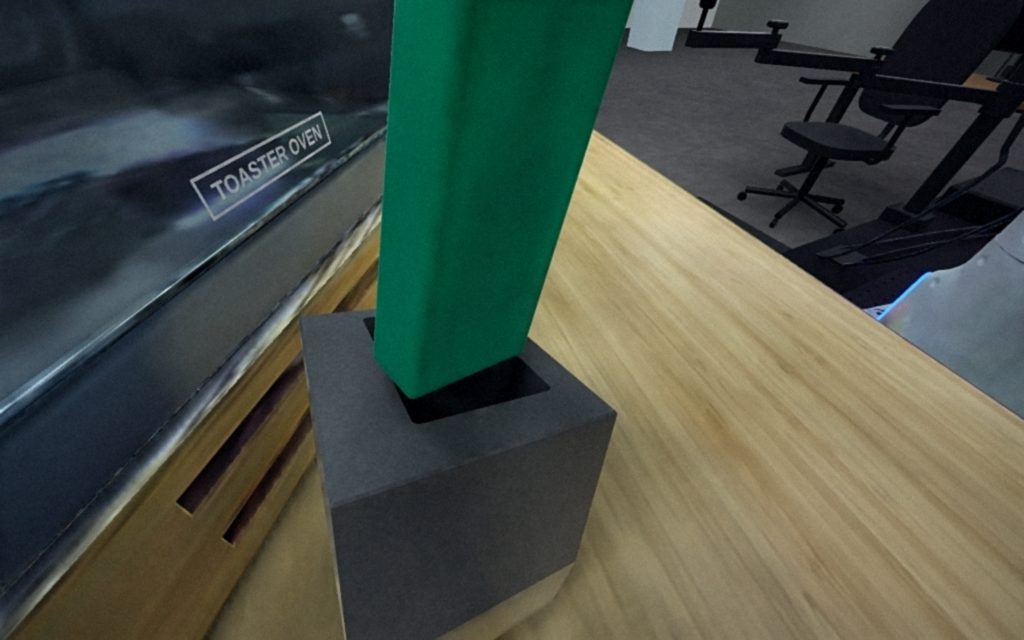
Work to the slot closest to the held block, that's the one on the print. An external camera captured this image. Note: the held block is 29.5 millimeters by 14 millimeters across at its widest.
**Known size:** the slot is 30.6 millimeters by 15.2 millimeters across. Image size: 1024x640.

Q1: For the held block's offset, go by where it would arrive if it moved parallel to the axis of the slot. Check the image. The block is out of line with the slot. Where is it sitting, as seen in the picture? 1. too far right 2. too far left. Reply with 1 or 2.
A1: 2
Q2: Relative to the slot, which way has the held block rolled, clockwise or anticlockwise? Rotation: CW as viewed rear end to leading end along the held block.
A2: anticlockwise
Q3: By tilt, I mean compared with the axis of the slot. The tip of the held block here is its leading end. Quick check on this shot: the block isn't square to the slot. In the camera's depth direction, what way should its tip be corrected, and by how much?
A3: Toward the camera, 7°
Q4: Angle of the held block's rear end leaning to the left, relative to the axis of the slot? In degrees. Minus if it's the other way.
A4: -7
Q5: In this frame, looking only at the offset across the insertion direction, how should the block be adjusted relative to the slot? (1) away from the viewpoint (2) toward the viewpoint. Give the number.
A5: 2
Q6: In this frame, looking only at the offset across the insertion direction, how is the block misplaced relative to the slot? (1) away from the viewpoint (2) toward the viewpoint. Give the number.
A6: 1
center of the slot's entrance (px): (474, 384)
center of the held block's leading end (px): (453, 356)
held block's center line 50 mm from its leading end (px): (508, 81)
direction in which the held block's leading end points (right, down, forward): [-0.23, 0.83, 0.51]
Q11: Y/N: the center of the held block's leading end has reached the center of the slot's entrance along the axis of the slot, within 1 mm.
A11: no
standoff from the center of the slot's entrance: 6 mm
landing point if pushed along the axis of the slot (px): (452, 379)
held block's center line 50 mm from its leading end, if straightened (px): (469, 76)
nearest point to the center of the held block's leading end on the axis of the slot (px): (476, 361)
